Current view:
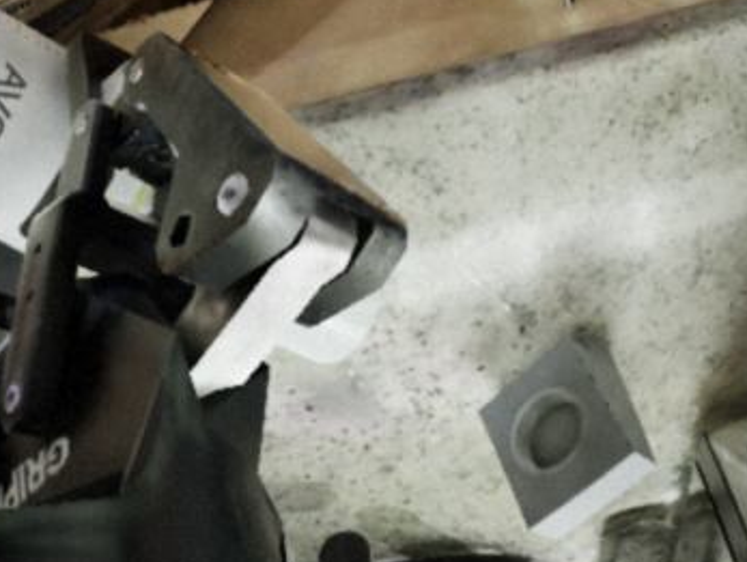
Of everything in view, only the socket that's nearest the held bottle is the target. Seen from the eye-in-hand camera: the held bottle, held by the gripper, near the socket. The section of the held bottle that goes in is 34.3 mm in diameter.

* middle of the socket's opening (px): [547, 430]
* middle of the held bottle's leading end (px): [343, 316]
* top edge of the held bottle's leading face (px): [367, 271]
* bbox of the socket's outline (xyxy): [515, 393, 581, 468]
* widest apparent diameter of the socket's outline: 79 px
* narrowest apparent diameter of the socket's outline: 61 px
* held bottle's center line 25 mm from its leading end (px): [287, 285]
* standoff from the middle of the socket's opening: 161 mm
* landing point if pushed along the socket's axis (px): [569, 442]
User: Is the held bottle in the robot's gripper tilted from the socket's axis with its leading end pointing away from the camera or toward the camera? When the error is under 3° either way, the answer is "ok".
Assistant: ok
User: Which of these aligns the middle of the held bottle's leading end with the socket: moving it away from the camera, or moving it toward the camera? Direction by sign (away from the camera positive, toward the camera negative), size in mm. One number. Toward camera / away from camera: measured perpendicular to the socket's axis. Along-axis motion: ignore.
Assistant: 15
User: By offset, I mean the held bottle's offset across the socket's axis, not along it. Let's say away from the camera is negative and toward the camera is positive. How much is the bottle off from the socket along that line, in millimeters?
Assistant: +15 mm
